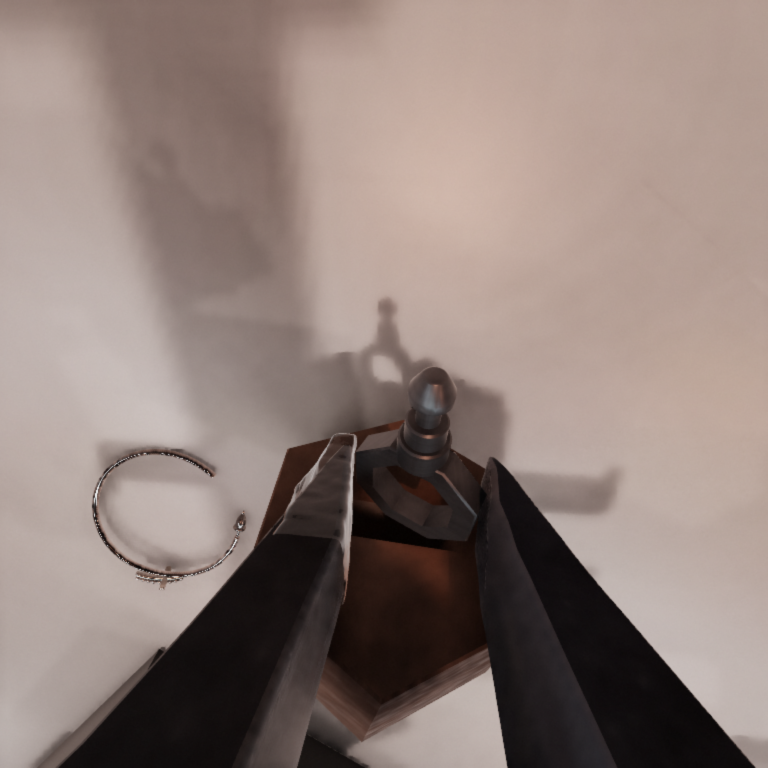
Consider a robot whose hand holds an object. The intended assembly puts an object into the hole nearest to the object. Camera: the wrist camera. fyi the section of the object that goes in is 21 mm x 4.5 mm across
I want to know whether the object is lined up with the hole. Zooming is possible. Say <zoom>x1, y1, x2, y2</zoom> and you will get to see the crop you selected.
<zoom>140, 270, 560, 690</zoom>
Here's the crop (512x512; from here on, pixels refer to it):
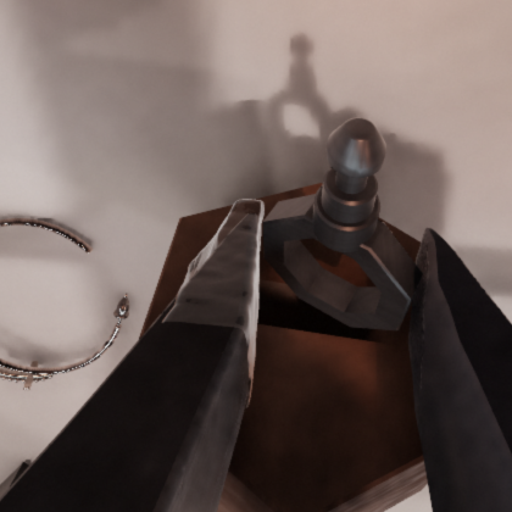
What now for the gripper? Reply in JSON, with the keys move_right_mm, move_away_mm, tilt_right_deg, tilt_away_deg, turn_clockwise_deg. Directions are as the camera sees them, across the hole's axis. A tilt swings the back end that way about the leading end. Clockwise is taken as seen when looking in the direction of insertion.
{"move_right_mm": -2.5, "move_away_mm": 2.3, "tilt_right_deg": 4, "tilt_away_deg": 7, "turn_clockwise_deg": -25}
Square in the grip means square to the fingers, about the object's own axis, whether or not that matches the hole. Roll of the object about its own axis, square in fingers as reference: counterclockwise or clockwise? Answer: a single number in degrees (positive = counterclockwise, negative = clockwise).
-27
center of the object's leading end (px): (331, 300)
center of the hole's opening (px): (311, 309)
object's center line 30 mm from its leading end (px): (352, 170)
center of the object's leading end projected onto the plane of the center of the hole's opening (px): (322, 326)
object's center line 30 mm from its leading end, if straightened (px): (379, 154)
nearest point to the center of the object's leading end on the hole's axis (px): (318, 283)
